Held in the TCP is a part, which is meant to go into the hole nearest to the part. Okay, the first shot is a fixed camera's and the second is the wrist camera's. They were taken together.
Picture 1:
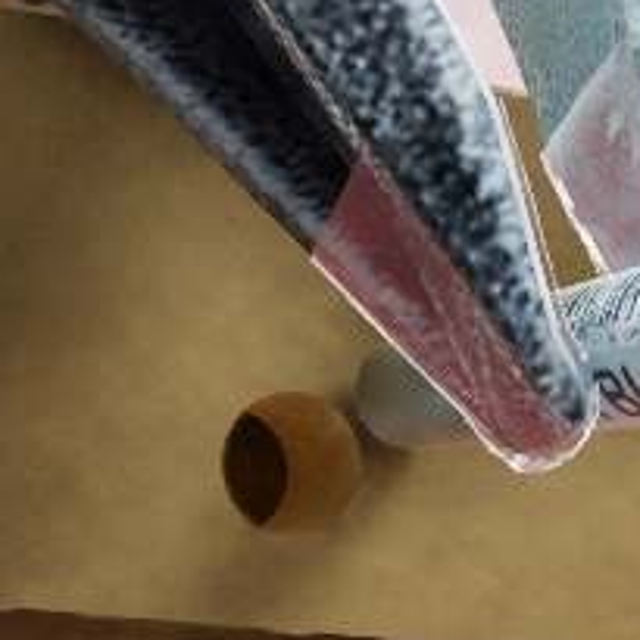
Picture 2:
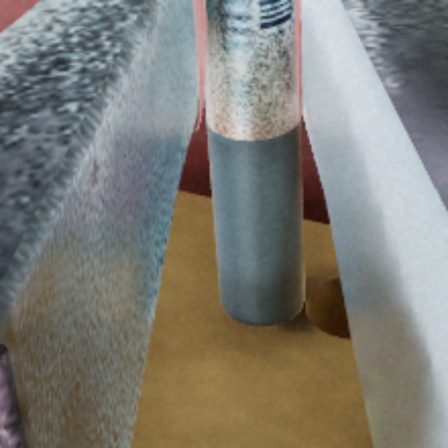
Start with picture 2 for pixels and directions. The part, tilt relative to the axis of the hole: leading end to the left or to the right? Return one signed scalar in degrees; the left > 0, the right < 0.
1
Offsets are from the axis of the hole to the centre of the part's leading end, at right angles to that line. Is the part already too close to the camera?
Yes
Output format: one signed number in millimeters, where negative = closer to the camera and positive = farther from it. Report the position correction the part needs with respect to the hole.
2
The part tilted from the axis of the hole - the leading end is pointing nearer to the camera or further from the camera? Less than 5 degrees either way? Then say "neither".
neither
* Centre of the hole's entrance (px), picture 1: (292, 463)
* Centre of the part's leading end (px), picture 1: (405, 393)
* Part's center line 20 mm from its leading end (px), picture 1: (500, 374)
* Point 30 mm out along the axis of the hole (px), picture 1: (433, 444)
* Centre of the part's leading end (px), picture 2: (262, 304)
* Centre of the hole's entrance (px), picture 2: (359, 306)
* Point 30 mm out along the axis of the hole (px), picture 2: (347, 50)
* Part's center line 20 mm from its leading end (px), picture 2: (254, 137)
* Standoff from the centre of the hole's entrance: 2 mm
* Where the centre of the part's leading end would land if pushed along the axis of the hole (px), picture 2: (263, 321)
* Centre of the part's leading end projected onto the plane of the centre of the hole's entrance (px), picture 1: (396, 395)
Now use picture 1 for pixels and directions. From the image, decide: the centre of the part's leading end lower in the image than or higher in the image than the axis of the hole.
Higher
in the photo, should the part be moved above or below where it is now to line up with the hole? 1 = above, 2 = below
2
